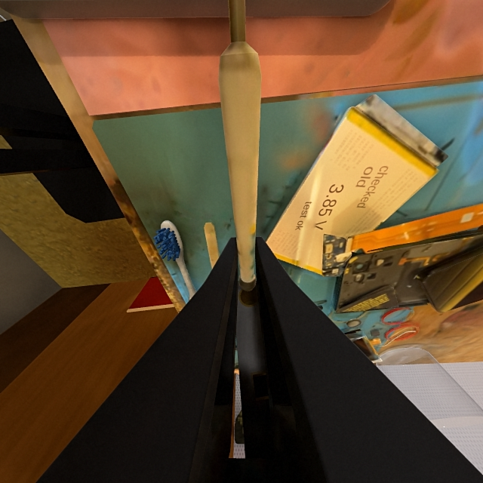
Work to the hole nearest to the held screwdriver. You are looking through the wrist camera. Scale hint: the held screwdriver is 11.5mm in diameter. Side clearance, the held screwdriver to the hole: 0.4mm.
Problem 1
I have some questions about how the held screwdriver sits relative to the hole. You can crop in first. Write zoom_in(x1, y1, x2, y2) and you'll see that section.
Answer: zoom_in(200, 240, 300, 340)
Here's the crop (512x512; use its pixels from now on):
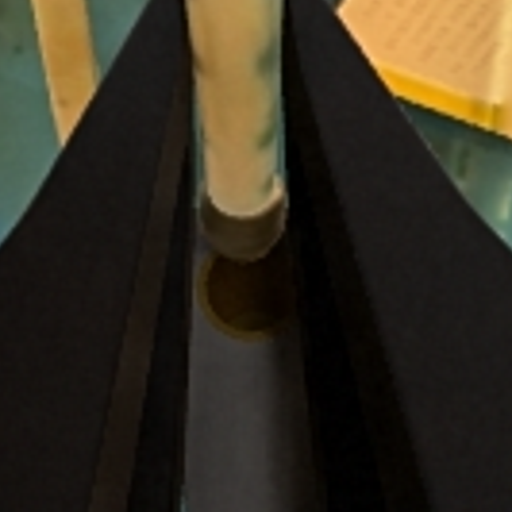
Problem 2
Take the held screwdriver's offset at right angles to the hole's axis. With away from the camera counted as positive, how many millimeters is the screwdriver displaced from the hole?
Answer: 6.2 mm
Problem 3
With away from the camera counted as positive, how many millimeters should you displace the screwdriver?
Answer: -6.2 mm
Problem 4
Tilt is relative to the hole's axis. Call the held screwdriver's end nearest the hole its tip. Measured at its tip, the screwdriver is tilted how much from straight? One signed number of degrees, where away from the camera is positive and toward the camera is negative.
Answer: +5°
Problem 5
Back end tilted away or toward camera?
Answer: toward
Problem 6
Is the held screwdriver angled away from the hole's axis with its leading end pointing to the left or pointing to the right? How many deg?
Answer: 1° left
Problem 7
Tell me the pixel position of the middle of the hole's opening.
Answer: (251, 285)
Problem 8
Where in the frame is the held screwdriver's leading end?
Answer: (242, 230)
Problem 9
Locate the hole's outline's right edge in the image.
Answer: (296, 282)
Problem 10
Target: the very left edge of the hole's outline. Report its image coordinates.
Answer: (205, 288)
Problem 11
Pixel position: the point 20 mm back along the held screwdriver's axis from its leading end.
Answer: (239, 159)
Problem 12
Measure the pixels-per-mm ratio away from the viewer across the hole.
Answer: 7.2
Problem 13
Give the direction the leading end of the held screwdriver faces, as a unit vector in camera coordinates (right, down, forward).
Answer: [0.05, 0.64, 0.76]
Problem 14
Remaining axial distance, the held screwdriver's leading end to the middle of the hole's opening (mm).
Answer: 3.7 mm
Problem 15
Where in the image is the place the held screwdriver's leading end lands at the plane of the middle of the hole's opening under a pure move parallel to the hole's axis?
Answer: (243, 243)
